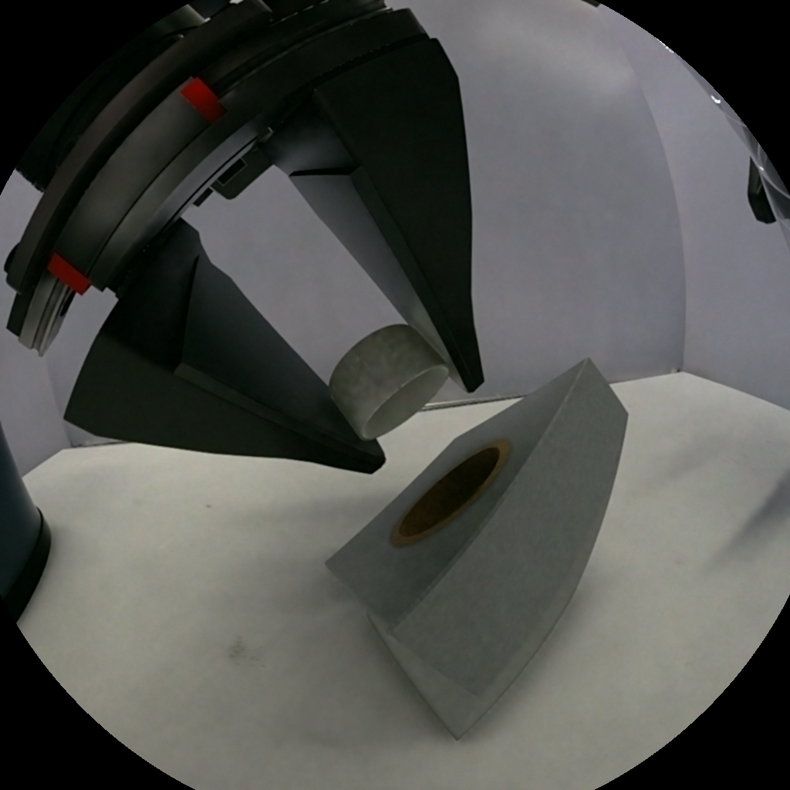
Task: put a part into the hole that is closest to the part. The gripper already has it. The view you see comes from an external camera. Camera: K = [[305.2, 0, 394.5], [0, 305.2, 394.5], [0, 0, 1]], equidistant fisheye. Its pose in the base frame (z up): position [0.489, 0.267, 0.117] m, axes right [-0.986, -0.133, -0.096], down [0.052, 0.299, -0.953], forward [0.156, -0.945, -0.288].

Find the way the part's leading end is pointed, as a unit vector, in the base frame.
[-0.60, 0.43, -0.67]

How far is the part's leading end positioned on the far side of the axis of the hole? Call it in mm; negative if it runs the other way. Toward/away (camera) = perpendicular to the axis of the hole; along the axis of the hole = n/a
+2.5

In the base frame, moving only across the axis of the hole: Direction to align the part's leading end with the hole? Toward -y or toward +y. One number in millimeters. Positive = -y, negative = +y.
-4.5

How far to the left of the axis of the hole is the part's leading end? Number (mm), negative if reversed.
-6.7

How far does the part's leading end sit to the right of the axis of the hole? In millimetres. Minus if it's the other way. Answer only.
+6.7

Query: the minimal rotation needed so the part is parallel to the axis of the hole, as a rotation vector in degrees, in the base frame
[-10, -2, 8]

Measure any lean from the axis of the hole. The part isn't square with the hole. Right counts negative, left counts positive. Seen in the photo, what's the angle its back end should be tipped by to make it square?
2.3°

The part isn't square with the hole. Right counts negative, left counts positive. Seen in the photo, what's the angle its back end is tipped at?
-2.3°

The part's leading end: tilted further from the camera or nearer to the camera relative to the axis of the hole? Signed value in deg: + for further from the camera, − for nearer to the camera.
-12.4
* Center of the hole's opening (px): (448, 490)
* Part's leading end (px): (407, 404)
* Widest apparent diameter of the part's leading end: 116 px
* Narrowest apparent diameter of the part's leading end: 31 px
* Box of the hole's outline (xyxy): [398, 447, 499, 537]
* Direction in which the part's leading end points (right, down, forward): [0.60, 0.74, -0.31]
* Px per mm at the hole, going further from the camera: 1.0
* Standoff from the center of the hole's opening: 23.8 mm
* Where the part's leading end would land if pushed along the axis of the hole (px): (465, 471)
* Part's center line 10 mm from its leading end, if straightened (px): (382, 376)
